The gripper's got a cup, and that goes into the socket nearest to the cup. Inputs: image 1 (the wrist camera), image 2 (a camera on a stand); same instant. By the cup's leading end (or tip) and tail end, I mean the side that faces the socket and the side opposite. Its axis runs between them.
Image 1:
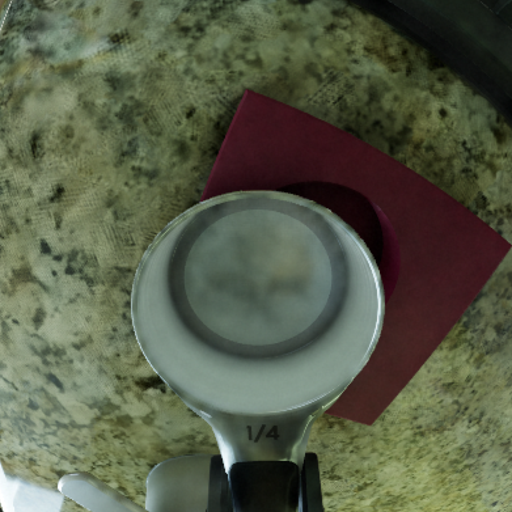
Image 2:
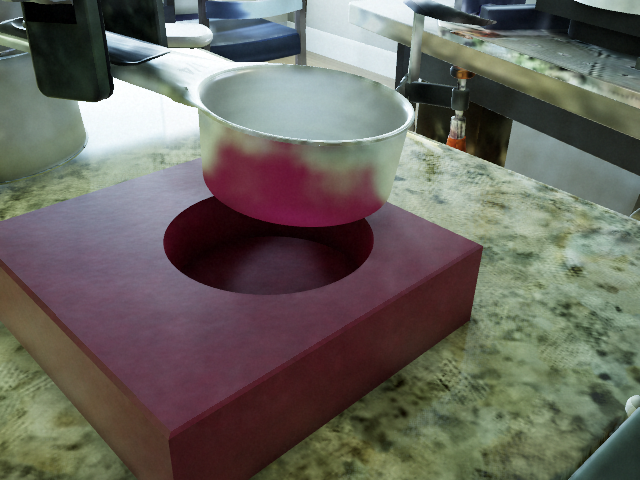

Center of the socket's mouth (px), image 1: (313, 270)
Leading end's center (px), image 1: (257, 281)
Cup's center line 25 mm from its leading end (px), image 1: (257, 320)
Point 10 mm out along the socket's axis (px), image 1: (318, 284)
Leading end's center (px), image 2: (297, 182)
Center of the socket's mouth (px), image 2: (269, 233)
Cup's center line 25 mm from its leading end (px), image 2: (305, 100)
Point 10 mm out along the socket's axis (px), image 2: (269, 201)
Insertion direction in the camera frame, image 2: [-0.03, 0.86, 0.51]
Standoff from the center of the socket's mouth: 0.0080 m
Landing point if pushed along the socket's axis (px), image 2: (297, 207)
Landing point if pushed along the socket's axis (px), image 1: (257, 270)

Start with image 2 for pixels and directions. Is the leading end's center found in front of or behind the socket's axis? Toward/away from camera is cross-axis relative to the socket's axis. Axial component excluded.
Behind

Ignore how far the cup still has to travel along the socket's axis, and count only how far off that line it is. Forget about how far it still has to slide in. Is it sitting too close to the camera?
No

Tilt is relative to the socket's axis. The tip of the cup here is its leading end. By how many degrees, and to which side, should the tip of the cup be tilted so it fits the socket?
4.5° to the right

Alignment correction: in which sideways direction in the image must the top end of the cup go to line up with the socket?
Left

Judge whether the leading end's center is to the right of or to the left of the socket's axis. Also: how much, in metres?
Right, 0.0078 m

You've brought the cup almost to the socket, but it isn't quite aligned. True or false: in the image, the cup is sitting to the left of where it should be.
False

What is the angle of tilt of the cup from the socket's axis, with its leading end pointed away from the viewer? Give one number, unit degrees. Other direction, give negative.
0.8

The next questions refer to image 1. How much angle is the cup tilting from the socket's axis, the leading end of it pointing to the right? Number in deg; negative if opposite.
0.3

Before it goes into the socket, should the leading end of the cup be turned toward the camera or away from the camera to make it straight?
toward
